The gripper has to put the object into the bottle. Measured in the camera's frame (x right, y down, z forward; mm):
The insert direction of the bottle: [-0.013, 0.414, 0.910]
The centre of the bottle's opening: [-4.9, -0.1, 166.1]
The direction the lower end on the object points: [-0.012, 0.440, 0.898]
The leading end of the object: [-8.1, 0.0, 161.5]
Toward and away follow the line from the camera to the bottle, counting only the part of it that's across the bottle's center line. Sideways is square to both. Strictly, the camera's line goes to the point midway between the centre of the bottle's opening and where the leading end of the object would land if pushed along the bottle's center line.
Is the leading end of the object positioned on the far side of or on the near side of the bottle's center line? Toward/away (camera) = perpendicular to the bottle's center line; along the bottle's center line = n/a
Near side
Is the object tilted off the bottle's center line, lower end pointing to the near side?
Yes
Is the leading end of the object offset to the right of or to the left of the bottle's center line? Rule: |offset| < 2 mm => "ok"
Left
